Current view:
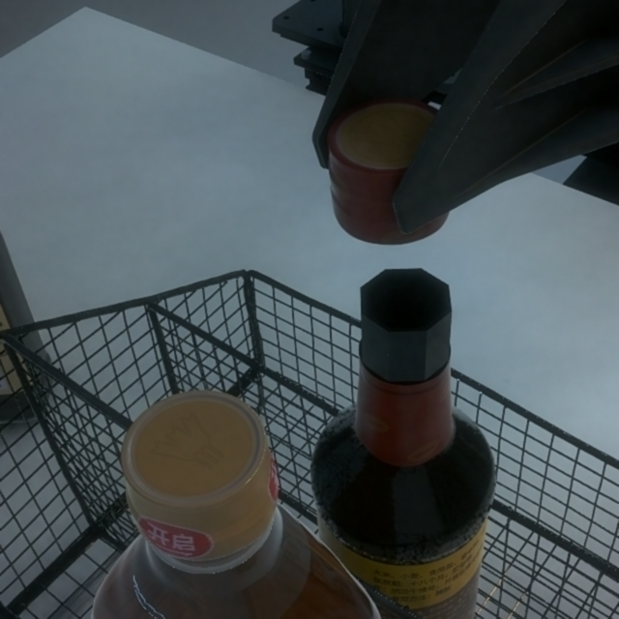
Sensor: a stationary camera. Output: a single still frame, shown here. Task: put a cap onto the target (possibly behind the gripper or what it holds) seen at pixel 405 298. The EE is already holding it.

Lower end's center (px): (392, 208)
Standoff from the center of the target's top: 2.60 cm
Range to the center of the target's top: 27.0 cm
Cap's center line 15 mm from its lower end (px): (391, 164)
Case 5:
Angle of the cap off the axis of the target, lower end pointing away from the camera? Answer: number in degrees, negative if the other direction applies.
2
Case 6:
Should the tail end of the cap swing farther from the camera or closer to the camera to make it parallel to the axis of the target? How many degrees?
2° farther
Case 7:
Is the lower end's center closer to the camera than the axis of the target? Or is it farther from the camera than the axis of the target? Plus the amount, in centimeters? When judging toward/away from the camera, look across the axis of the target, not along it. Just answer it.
0.80 cm farther
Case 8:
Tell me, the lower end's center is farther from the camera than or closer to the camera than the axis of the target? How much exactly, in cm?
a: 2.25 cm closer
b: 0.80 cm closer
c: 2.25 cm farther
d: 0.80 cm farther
d
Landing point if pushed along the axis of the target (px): (392, 279)
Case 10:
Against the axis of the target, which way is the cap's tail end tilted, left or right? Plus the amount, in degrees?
1° left
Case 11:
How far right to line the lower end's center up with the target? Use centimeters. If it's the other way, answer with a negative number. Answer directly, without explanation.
0.37
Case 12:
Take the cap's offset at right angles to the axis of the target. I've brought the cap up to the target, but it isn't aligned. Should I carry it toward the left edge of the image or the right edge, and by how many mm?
The right edge, 3.7 mm
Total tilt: 2°
